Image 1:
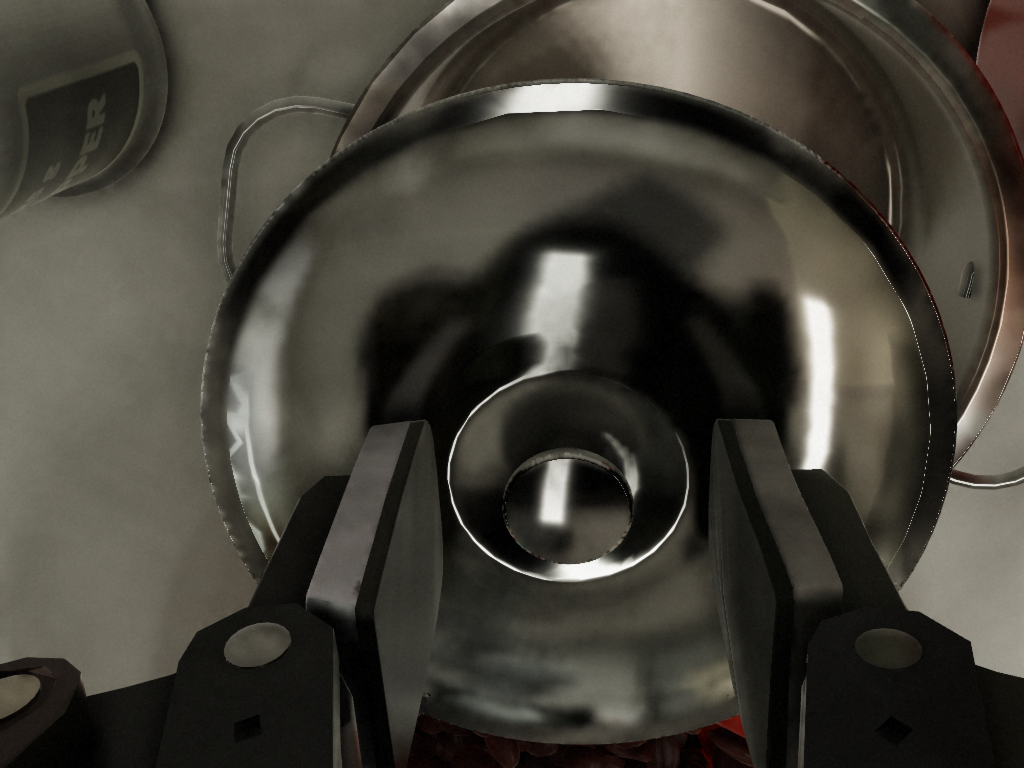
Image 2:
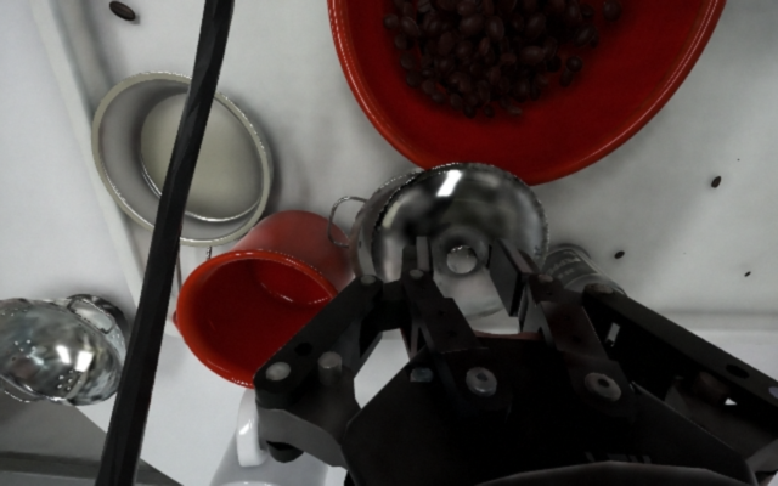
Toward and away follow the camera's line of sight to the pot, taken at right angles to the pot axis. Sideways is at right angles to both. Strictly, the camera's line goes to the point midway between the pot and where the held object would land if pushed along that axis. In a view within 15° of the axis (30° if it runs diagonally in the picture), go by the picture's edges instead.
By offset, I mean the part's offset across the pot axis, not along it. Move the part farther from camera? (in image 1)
No
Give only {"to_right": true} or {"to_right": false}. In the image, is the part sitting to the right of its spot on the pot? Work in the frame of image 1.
{"to_right": false}
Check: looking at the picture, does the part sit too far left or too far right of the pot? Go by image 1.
Too far left
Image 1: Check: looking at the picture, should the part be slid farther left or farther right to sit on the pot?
Farther right
